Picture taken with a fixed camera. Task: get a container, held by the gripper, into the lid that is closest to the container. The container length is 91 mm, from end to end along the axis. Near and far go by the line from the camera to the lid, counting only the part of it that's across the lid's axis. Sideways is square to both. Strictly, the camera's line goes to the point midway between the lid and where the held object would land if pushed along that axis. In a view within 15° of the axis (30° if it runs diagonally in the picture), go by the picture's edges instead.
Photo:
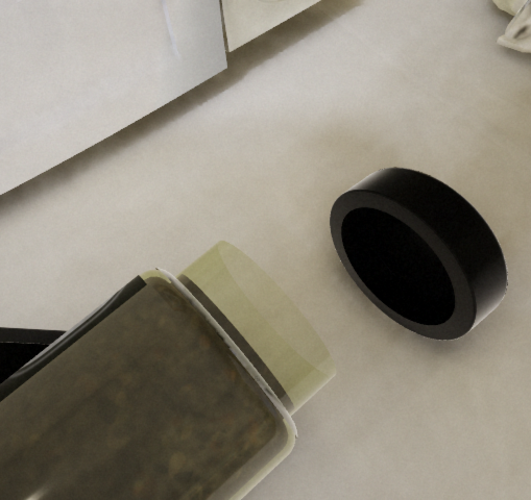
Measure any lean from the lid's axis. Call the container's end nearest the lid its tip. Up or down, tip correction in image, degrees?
Down 4°
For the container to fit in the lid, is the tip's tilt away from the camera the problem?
No
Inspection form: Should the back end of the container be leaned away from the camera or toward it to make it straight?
The back end should be leaned 6° toward the camera.
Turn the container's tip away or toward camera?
away
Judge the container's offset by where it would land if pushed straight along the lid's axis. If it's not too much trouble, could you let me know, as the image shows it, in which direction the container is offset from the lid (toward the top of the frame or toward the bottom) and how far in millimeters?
Toward the top of the frame, 8.7 mm
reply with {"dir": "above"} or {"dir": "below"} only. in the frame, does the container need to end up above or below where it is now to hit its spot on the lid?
{"dir": "below"}
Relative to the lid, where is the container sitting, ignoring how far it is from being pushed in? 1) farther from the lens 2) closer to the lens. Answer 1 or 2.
2
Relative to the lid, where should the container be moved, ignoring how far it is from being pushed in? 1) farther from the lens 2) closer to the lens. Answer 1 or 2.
1
